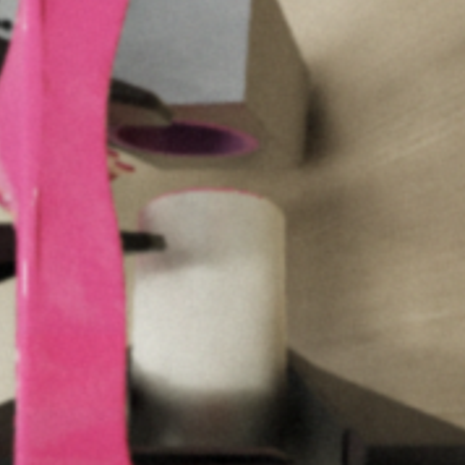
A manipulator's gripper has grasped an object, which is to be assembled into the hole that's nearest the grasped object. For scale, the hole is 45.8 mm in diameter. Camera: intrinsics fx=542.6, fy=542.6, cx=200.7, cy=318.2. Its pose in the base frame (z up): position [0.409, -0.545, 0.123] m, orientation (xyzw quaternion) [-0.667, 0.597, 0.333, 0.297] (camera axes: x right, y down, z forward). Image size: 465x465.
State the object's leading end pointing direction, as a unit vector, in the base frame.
[0.96, 0.26, -0.14]

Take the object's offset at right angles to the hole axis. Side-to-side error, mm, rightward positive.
11.1 mm

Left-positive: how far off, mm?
-11.1 mm

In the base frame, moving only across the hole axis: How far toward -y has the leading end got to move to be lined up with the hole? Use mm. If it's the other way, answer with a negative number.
-31.7
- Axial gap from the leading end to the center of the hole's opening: 28.4 mm
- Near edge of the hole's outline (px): [179, 123]

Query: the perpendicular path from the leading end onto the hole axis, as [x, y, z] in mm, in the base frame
[0.0, 31.7, -9.0]
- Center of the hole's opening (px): [180, 140]
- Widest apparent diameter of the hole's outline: 132 px
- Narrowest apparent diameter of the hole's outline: 31 px
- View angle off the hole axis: 77.2°

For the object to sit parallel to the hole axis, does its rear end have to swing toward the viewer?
No
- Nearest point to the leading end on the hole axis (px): [175, 223]
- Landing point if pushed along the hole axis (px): [217, 118]

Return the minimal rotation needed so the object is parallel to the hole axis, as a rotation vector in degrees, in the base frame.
[0, -8, -15]

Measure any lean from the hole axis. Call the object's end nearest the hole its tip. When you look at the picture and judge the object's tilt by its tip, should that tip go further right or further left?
The tip should go further right.

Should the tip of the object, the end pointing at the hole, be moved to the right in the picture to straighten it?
Yes

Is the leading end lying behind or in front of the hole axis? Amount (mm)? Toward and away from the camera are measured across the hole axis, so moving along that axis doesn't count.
Can't tell exactly from this view: somewhere between 38.0 mm in front and 22.0 mm in front. A closer look or another angle would help.
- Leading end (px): [210, 216]
